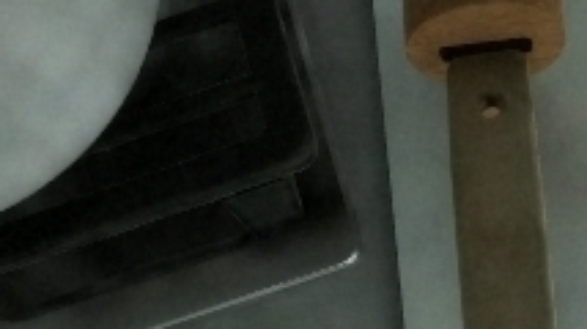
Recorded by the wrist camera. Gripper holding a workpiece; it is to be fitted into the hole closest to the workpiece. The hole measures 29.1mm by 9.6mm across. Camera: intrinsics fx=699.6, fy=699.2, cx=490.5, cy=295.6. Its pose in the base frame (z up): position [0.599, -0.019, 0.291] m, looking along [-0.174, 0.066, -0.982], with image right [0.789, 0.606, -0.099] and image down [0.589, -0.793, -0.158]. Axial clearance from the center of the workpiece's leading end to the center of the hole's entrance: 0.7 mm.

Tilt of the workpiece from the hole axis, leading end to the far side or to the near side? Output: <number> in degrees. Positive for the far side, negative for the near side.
9
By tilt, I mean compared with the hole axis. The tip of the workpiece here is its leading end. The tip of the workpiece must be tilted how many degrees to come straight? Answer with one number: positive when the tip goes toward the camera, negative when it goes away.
+9°
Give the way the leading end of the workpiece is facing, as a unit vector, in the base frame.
[-0.67, 0.73, -0.15]
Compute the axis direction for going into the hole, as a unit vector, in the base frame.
[-0.66, 0.75, 0.00]
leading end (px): (486, 56)
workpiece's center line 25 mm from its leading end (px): (492, 125)
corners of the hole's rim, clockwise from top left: (436, 47), (532, 36), (533, 52), (442, 62)
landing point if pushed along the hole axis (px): (486, 54)
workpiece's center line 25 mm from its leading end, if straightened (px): (492, 131)
